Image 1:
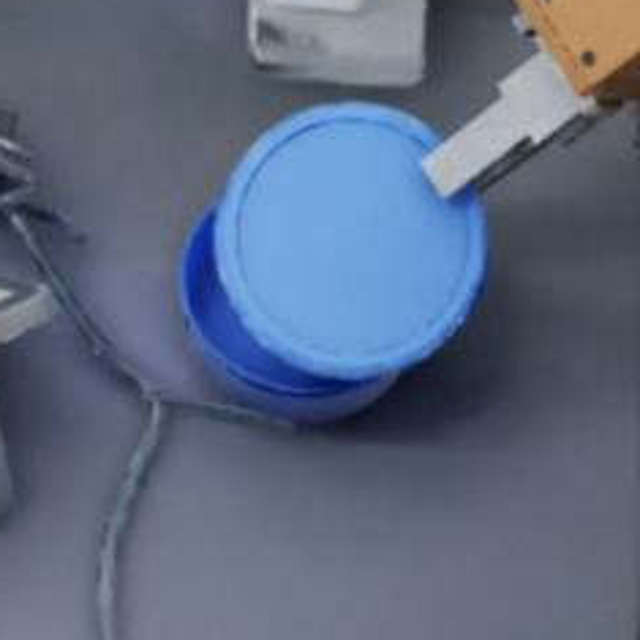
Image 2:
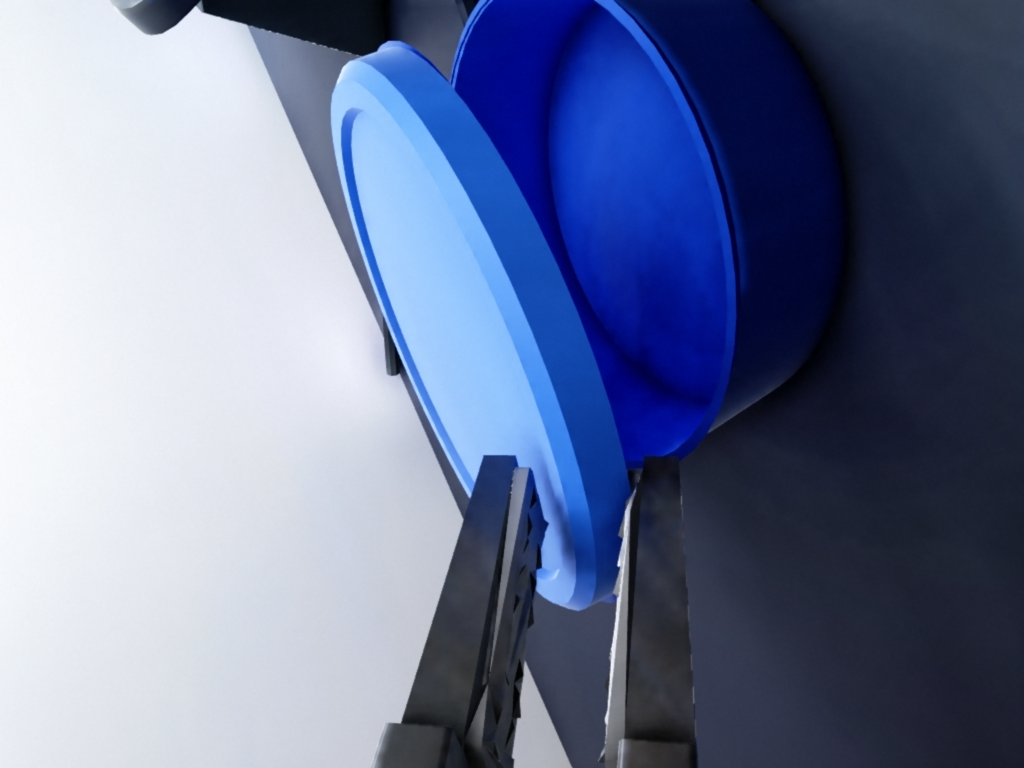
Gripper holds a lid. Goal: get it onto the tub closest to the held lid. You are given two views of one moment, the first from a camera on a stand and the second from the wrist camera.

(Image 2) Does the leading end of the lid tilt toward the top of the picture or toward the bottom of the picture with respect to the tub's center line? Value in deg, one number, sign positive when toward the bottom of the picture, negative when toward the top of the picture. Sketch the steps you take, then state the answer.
Leading end at (488, 333)
10 mm back along its center line: (433, 355)
If it were straight, that would be at (434, 351)
The difference has a component of 4.1 px toward the bottom of the picture
At about 6.14 px/mm, that's 4.1 / 6.14 = 0.7 mm
Its tail end leans asin(0.7 / 10) = 4° that way, so its leading end points toward the top of the picture
Answer: -4
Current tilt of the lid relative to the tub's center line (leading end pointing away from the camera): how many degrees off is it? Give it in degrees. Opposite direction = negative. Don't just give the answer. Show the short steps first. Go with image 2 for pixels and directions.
If it were straight, the lid would be seen about 66° from end-on
It's seen about 77° from end-on
Its tail end leans 77 - 66 = 11° further from the camera, so its leading end points nearer to the camera
Answer: -11
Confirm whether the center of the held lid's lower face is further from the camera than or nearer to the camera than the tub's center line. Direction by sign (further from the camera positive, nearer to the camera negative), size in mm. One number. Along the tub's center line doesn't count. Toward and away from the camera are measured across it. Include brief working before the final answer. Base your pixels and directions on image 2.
Image 2: leading end at (488, 333), tub at (564, 231)
Image 1: leading end at (350, 243), tub at (305, 279)
Let g be the gap along the axis, d the offset away from image 2's camera, and s the offset downward in image 2
s ≈ 12.7 mm
In image 2 it looks 16.8 mm out along the axis: 0.87 g + 0.5 d - 0.02 s = 16.8
In image 1 it looks 14.6 mm out along the axis: 0.52 g - 0.84 d - 0.17 s = 14.6
Solving: g = 22.9 mm, d = -5.8 mm
Answer: -5.8
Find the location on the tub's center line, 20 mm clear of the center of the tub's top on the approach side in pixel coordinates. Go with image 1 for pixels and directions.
(309, 249)
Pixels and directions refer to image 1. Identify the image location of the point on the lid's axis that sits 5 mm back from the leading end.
(351, 238)
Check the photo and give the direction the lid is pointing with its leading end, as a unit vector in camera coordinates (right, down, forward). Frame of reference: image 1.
[-0.12, 0.32, 0.94]
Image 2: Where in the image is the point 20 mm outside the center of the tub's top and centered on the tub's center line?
(467, 260)
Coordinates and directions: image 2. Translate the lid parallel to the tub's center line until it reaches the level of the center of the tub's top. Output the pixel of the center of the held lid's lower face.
(601, 294)
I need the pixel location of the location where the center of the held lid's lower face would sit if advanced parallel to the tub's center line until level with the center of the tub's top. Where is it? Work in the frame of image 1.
(345, 277)
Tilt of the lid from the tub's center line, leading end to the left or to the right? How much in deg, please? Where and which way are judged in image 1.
Left, 2 degrees
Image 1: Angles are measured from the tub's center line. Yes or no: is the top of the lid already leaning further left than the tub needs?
no
